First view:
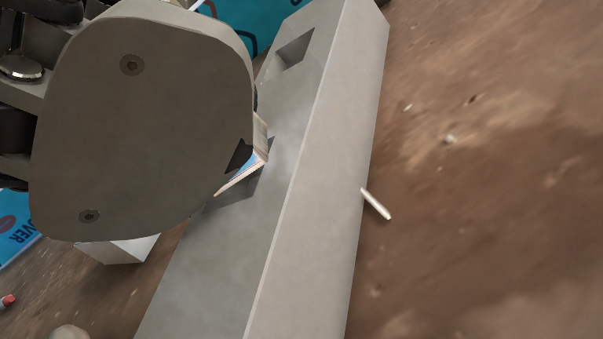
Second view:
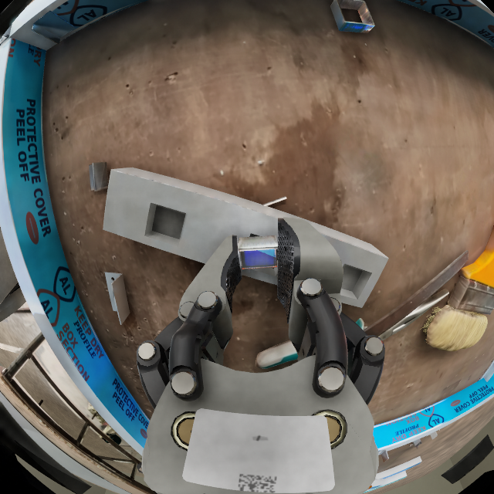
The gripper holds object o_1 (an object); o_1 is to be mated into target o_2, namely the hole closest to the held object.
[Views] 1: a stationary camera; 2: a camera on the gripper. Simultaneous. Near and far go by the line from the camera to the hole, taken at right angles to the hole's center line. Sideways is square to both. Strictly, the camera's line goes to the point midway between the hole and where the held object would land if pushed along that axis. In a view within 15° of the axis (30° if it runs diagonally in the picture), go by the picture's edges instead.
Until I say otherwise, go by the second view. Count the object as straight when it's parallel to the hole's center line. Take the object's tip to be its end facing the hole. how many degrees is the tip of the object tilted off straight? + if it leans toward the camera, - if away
-2.7°
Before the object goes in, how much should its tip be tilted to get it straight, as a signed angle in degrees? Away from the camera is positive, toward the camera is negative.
-2.7°
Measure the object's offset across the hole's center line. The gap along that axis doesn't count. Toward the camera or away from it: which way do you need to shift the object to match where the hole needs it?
Away
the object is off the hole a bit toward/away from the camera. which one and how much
toward, 3.3 mm
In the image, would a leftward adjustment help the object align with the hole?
No
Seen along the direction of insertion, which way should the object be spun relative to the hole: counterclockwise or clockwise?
It should be spun clockwise.
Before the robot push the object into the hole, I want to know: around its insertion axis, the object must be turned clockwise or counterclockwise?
Clockwise
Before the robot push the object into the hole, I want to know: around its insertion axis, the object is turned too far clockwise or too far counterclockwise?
Too far counterclockwise
